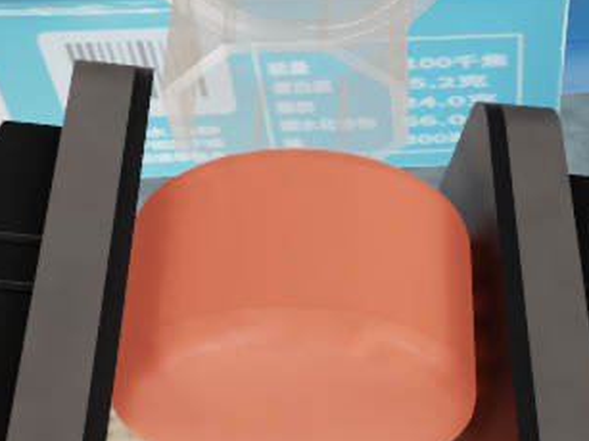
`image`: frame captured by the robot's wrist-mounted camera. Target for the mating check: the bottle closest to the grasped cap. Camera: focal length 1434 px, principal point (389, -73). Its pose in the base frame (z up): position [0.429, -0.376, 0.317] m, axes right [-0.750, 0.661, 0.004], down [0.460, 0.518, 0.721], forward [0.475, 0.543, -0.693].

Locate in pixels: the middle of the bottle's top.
(286, 119)
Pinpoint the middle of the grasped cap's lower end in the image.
(301, 234)
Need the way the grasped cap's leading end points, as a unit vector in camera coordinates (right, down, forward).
[0.00, -0.73, 0.68]
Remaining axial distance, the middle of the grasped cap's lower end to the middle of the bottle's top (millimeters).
12.4 mm
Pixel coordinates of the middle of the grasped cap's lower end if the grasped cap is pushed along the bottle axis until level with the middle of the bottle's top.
(306, 119)
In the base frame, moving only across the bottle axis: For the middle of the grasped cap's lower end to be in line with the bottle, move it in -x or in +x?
+x
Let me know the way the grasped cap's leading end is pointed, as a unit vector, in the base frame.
[-0.02, -0.01, -1.00]
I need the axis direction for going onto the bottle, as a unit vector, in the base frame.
[0.00, 0.00, -1.00]
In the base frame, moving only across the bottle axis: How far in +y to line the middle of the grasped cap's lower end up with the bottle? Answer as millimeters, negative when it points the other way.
-1.3
